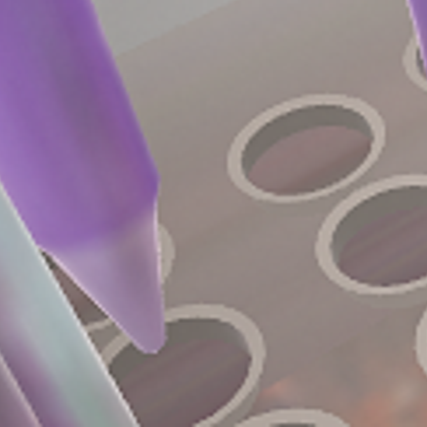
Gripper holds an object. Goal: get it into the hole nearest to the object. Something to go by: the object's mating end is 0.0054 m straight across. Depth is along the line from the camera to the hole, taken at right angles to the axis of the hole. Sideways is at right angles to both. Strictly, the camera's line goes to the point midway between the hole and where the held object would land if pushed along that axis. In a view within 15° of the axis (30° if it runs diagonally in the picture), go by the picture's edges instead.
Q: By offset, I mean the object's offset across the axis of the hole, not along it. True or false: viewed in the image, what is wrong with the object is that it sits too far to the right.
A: False
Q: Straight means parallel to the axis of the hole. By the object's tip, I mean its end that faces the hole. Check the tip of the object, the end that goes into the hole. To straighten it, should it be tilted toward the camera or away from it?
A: Away from it
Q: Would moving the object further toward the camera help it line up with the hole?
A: Yes
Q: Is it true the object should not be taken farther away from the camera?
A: Yes
